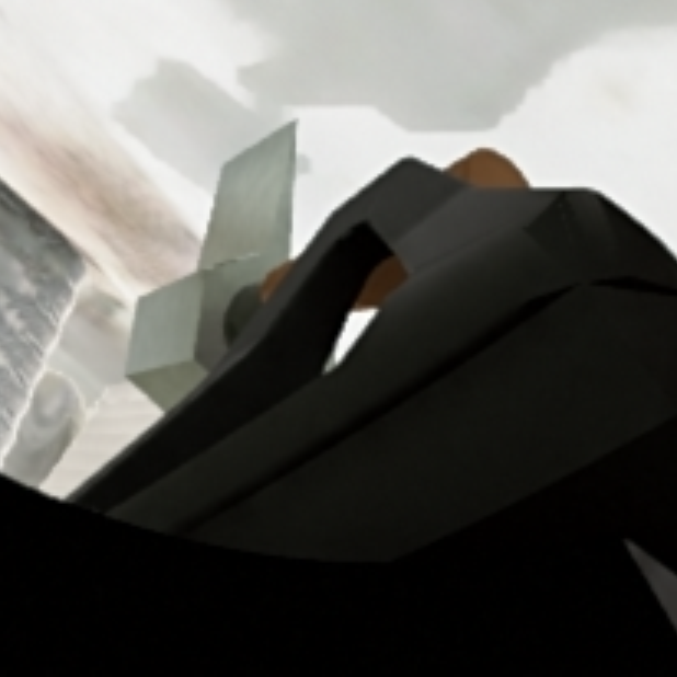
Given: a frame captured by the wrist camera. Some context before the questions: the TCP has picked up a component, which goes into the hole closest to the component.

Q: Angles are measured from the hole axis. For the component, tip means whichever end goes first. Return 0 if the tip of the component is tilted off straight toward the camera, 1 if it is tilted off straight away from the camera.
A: 0
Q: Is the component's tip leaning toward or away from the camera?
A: It's leaning toward the camera.
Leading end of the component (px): [276, 297]
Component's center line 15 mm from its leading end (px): [354, 270]
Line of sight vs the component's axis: 46°
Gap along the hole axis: 5.1 mm
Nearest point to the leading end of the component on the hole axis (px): [287, 327]
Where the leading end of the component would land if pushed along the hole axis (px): [259, 303]
